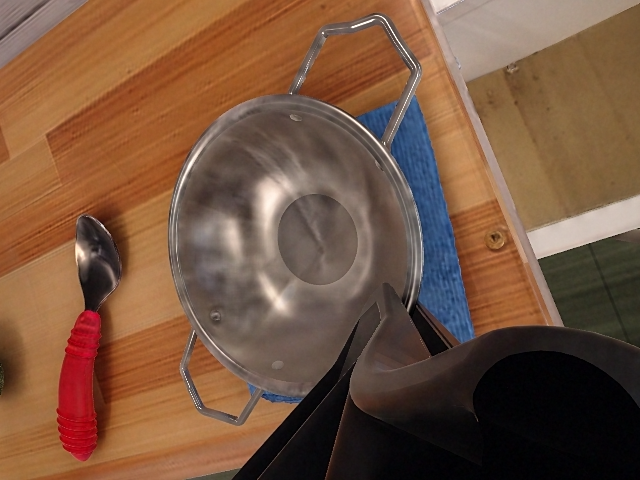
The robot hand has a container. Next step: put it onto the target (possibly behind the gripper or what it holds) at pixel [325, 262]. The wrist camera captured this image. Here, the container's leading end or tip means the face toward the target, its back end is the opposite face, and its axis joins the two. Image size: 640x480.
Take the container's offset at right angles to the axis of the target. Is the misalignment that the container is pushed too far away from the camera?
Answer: No
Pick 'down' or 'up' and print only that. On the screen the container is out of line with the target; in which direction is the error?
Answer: up
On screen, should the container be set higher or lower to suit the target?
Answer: lower
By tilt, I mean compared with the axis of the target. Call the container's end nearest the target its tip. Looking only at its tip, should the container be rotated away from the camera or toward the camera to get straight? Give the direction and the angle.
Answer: Away from the camera, 9°
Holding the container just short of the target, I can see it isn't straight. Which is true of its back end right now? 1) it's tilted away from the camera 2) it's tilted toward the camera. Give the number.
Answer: 1
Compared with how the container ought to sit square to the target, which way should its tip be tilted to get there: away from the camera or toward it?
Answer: Away from the camera
